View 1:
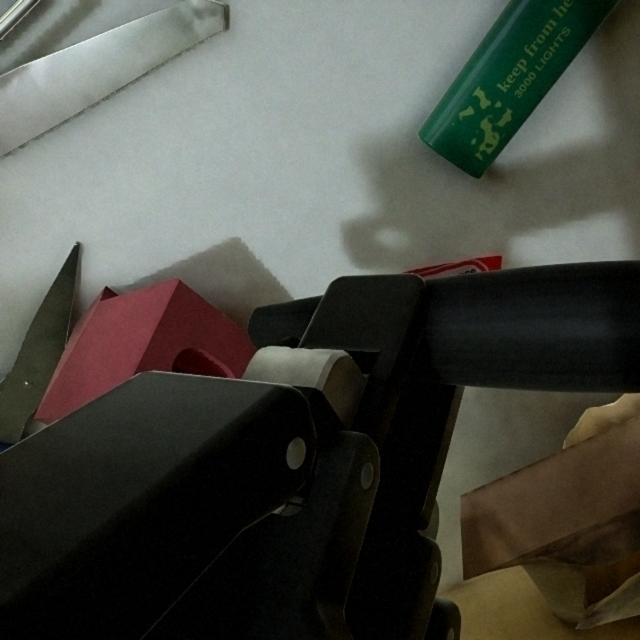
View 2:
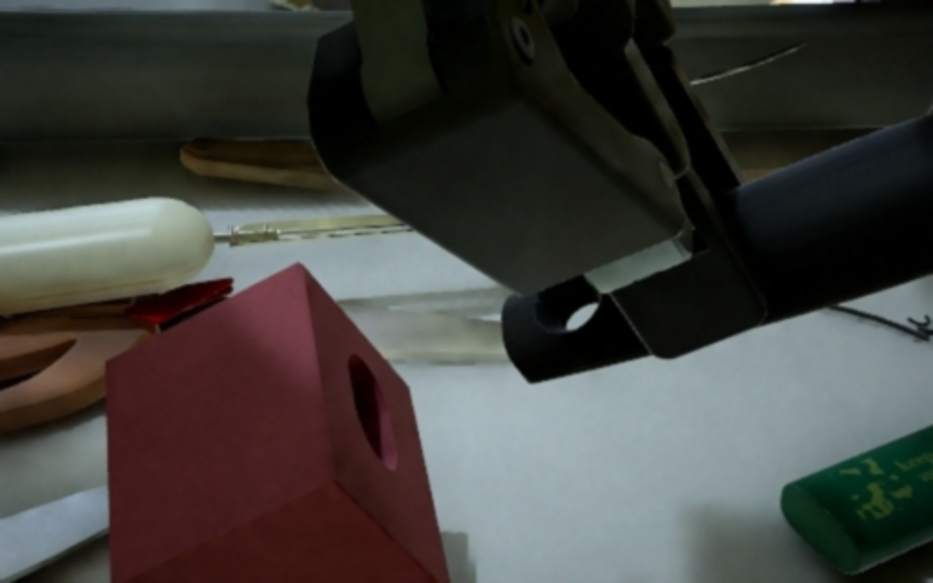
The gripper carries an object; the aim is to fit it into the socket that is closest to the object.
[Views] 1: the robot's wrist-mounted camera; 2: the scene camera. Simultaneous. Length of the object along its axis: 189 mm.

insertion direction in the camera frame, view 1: [-0.77, 0.14, 0.62]
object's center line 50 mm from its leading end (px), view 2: (765, 250)
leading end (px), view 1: (264, 336)
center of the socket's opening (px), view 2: (372, 410)
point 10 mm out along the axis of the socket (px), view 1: (229, 379)
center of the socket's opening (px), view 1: (206, 381)

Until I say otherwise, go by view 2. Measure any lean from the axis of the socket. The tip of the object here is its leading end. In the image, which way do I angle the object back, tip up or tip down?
Tip down

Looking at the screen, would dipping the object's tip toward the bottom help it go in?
Yes
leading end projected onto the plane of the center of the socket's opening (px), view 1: (198, 347)
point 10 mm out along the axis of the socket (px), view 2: (419, 387)
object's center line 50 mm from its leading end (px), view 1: (451, 332)
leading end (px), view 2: (512, 341)

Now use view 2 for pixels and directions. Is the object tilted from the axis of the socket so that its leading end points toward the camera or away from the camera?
away

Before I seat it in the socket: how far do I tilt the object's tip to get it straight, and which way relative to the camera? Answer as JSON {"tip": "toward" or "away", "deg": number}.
{"tip": "toward", "deg": 7}

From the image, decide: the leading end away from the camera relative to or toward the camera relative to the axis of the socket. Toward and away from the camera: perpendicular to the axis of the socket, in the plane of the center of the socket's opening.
away

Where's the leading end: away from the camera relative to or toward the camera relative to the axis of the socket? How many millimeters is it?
away, 10.3 mm
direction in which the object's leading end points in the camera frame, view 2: [-0.89, 0.33, 0.33]
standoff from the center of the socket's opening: 27.3 mm
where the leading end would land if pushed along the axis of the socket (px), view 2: (386, 403)
